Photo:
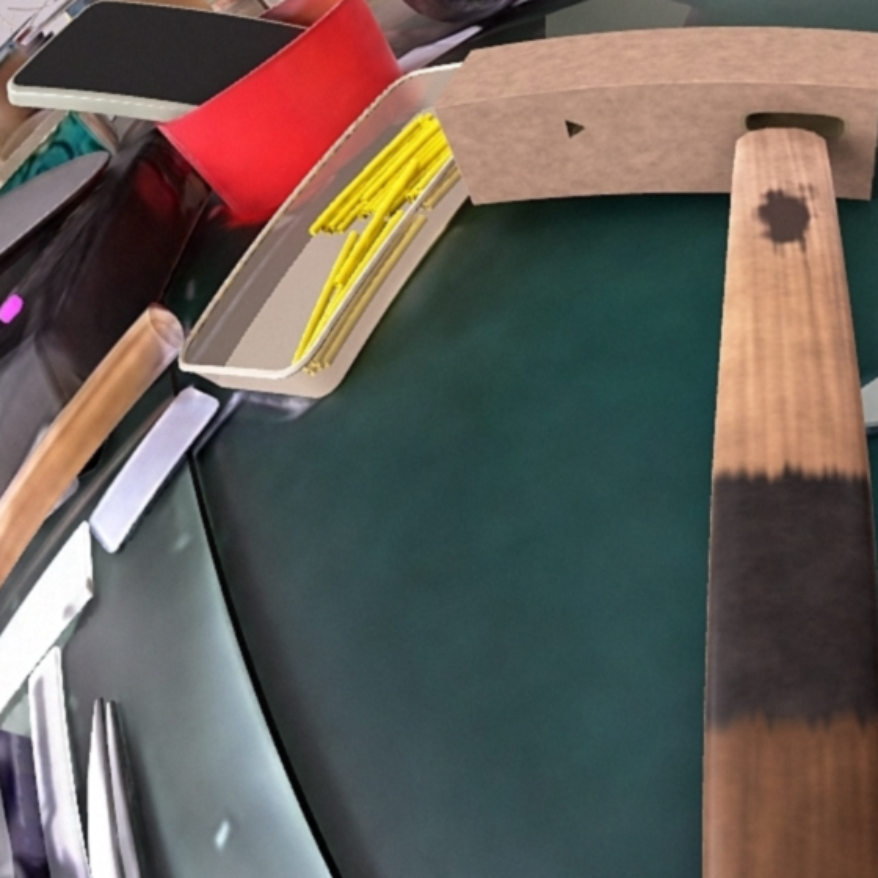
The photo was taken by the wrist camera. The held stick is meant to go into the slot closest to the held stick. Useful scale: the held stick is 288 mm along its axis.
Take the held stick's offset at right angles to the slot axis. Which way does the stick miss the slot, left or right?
left
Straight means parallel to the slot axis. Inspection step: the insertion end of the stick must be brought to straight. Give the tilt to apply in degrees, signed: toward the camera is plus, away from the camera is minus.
2°
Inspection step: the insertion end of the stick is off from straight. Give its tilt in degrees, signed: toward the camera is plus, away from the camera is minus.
-2°
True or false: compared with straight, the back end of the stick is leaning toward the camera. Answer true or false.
true
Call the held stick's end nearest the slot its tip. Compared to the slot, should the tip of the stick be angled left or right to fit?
Right.
